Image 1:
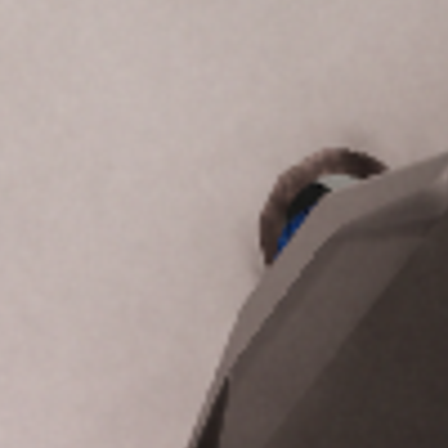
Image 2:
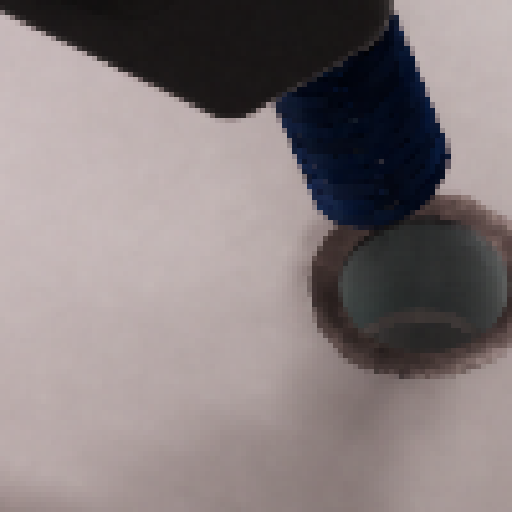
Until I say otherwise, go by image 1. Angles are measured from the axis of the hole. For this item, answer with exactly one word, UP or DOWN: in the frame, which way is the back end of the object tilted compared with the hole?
DOWN
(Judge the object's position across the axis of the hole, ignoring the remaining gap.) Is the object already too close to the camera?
Yes
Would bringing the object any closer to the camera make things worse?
Yes
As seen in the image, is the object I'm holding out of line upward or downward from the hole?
downward
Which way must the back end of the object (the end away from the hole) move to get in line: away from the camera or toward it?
Away from the camera
